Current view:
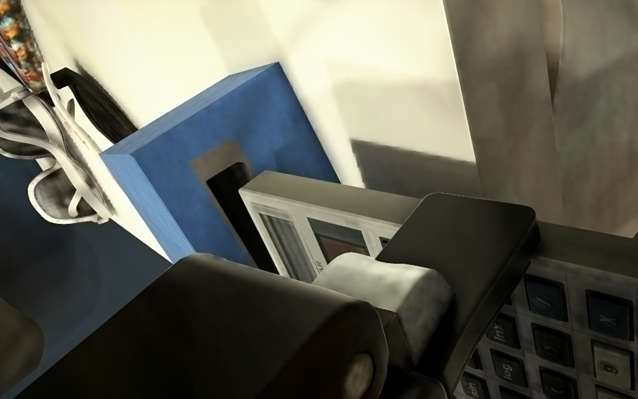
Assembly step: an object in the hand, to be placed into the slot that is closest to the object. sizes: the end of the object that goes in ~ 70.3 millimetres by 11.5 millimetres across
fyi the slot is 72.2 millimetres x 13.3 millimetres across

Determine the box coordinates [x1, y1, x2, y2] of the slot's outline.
[205, 157, 343, 361]
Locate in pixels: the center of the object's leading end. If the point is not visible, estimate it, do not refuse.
(295, 271)
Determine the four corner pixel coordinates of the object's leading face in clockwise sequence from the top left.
(236, 190), (264, 166), (341, 334), (321, 358)
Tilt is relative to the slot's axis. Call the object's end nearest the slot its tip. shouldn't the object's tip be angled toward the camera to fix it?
no
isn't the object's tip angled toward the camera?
yes
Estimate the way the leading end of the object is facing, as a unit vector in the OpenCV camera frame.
[-0.73, -0.16, 0.67]
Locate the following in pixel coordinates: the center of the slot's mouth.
(280, 265)
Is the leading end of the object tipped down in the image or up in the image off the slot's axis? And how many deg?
Up, 1 deg
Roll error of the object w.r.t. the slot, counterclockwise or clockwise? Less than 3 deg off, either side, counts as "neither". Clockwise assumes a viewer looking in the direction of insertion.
neither
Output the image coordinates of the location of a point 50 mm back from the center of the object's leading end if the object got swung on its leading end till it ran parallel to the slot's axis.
(409, 309)
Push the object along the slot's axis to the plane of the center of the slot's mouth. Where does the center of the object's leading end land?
(279, 266)
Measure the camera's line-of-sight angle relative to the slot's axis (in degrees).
31 deg
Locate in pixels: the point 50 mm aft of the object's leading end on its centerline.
(441, 322)
